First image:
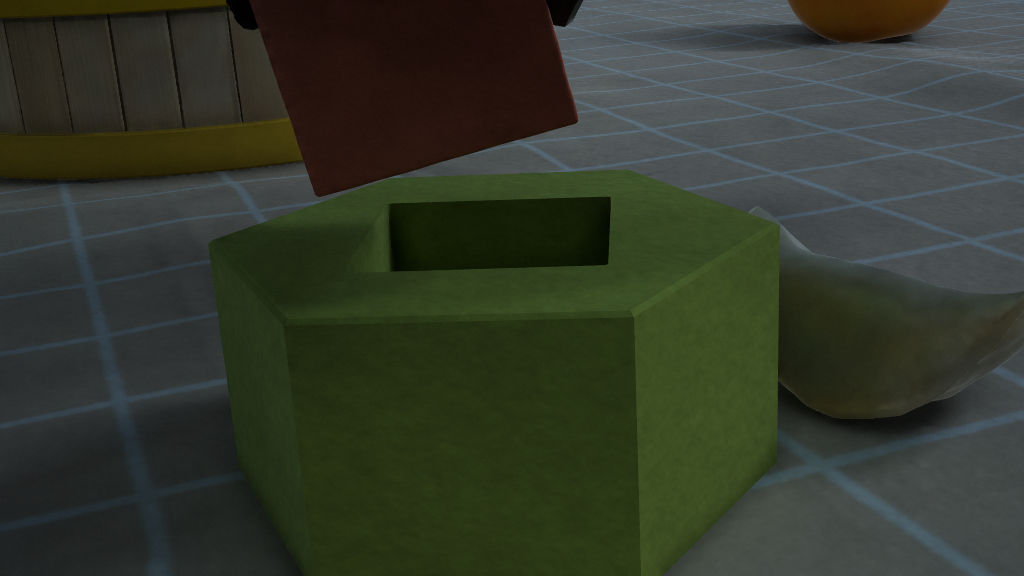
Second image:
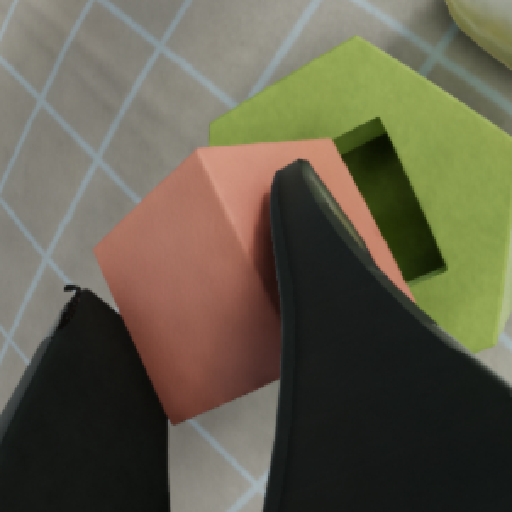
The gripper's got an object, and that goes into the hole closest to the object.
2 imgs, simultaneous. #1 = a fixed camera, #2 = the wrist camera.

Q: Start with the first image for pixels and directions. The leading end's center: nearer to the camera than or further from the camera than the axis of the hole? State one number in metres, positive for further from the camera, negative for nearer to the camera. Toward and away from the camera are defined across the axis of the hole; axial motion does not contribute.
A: -0.004

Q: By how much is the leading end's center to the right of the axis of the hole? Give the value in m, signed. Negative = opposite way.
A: -0.004

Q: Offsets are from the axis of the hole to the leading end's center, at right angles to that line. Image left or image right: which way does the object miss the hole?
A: Image left

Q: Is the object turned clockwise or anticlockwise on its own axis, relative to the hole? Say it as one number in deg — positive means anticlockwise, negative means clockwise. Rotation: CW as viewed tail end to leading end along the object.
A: 5

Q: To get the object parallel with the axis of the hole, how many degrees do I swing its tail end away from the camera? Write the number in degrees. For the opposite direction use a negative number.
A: -3

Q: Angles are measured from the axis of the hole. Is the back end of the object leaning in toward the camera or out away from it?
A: away
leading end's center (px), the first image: (453, 139)
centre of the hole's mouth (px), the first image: (487, 231)
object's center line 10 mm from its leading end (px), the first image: (432, 69)
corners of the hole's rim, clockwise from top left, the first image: (388, 203), (611, 196), (608, 265), (340, 273)
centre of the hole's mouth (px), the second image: (342, 225)
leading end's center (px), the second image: (310, 258)
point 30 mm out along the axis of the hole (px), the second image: (280, 239)
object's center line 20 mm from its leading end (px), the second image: (242, 280)
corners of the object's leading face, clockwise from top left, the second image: (221, 220), (331, 136), (419, 304), (291, 365)
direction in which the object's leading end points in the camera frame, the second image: [0.63, -0.17, 0.76]
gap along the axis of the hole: 0.015 m
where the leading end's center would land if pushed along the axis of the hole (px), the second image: (337, 249)
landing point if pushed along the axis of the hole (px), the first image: (460, 240)

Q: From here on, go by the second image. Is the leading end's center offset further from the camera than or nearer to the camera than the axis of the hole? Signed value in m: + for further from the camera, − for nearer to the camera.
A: 0.003
